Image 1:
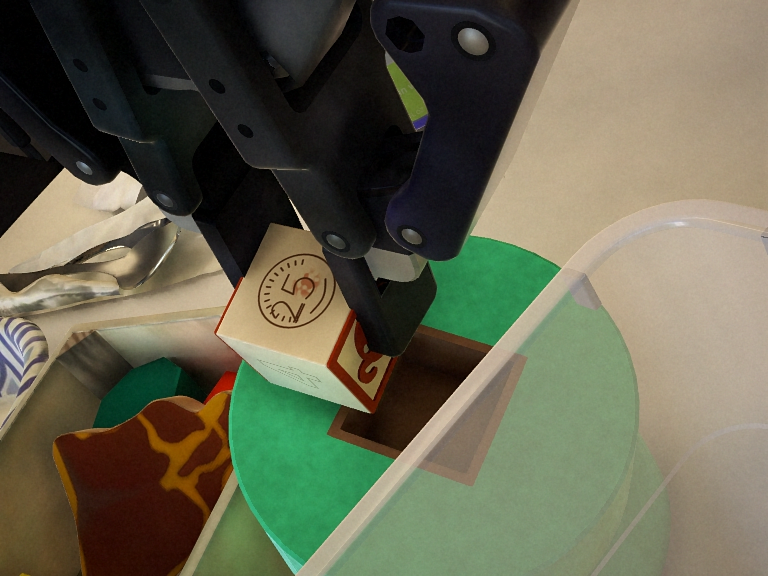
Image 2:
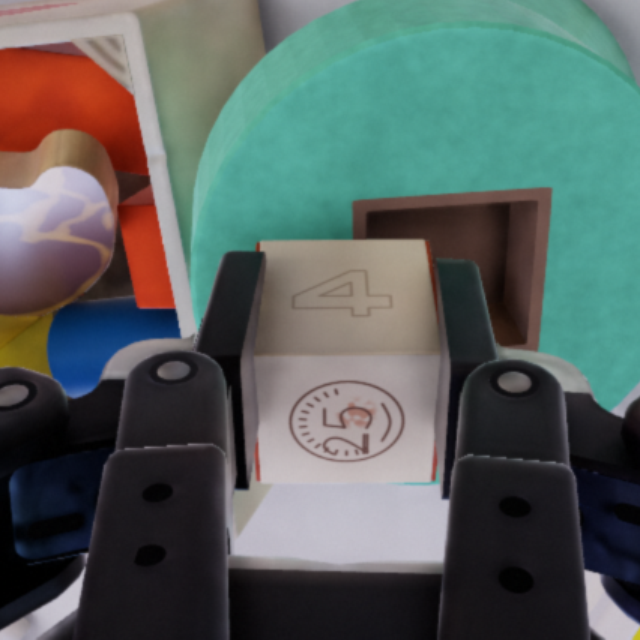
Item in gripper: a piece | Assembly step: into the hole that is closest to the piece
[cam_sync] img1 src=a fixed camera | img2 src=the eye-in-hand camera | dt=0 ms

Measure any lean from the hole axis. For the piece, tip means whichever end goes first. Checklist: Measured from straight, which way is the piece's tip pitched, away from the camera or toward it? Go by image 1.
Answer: The tip is pitched 4° away from the camera.
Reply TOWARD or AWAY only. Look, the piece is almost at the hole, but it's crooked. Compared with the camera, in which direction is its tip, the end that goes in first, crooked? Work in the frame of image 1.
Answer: AWAY
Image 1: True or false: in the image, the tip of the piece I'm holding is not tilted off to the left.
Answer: True
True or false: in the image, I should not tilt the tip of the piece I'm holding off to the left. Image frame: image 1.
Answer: False
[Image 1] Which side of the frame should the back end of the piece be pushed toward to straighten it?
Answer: Right
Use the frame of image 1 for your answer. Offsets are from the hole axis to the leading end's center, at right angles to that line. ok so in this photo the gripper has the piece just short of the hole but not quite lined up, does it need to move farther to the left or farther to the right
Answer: farther to the right
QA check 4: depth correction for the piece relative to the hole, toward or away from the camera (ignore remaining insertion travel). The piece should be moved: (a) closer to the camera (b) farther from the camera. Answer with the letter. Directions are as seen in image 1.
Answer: a
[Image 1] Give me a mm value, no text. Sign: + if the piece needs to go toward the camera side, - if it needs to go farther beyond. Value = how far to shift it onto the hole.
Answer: 14.7
